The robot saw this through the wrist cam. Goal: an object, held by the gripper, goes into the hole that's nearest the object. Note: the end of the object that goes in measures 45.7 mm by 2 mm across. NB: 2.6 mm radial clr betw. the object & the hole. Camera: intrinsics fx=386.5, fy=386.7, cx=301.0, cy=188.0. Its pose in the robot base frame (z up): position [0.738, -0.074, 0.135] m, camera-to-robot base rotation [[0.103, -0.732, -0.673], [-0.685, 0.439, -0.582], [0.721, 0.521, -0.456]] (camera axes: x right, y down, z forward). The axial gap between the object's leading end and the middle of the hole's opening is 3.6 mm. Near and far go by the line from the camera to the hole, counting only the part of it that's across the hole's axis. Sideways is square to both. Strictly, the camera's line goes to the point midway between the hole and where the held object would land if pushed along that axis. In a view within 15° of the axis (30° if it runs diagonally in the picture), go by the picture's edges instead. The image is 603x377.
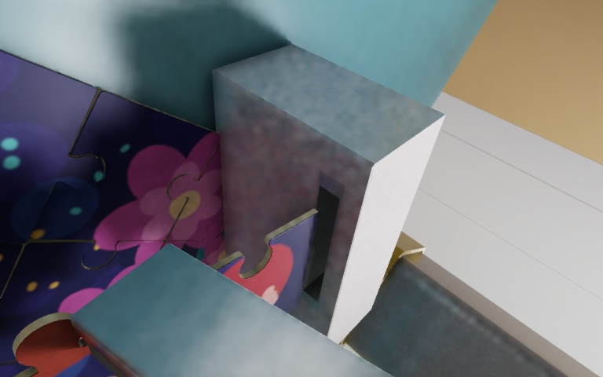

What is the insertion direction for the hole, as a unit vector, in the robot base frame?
[0.00, -1.00, 0.00]
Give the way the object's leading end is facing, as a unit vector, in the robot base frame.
[-0.05, -1.00, 0.07]
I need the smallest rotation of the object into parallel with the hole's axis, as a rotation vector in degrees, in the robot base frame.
[4, 0, 3]
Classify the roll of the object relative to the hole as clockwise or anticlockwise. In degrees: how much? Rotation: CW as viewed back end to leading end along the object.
Clockwise, 0.8°
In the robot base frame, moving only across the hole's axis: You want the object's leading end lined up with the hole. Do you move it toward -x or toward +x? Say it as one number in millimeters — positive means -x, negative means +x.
-3.3
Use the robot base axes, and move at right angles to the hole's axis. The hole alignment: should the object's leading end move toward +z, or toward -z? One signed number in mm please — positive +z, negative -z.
+1.5
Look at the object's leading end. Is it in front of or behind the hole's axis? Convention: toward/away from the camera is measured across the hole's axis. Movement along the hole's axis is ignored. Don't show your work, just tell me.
Behind
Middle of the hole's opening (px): (318, 251)
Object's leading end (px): (306, 261)
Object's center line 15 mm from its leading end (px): (270, 285)
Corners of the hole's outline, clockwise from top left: (319, 185), (339, 198), (318, 302), (303, 290)
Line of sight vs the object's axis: 59.2°
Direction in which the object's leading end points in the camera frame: [0.73, -0.37, 0.58]
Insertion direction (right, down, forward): [0.68, -0.44, 0.58]
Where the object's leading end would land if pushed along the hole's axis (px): (314, 255)
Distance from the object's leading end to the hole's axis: 3.6 mm
